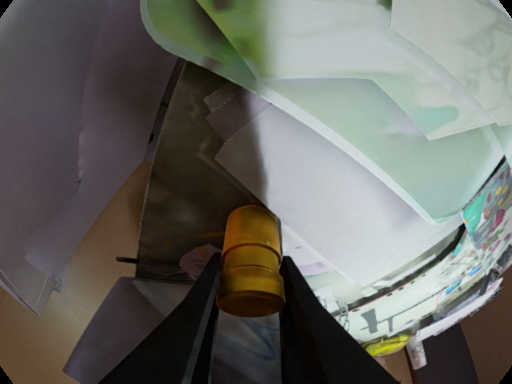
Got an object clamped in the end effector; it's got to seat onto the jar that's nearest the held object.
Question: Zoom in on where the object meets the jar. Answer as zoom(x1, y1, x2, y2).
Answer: zoom(170, 220, 290, 340)
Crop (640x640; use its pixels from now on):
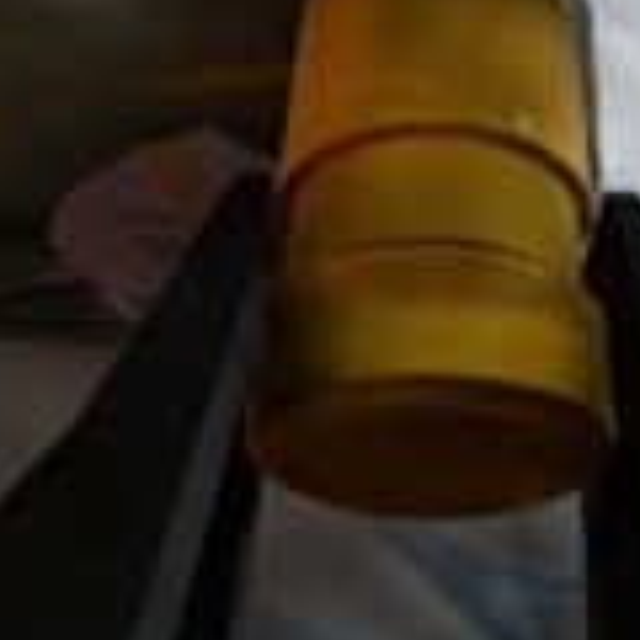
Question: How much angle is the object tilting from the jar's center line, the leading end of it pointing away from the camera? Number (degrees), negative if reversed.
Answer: +0.2
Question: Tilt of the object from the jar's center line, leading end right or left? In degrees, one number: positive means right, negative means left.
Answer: +0.1
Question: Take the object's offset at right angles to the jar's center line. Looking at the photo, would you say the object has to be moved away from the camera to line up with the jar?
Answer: No
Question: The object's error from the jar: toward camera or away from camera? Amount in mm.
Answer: Away from camera, 2 mm.
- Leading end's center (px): (431, 340)
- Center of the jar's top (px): (432, 322)
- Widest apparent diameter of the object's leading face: 346 px
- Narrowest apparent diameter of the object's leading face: 170 px
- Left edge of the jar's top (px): (280, 316)
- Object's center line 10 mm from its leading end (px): (429, 448)
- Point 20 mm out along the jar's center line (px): (429, 550)
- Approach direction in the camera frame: [0.00, -0.58, 0.81]
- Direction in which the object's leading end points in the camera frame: [0.00, -0.58, 0.82]
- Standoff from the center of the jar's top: 1 mm
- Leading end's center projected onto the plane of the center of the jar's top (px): (431, 335)
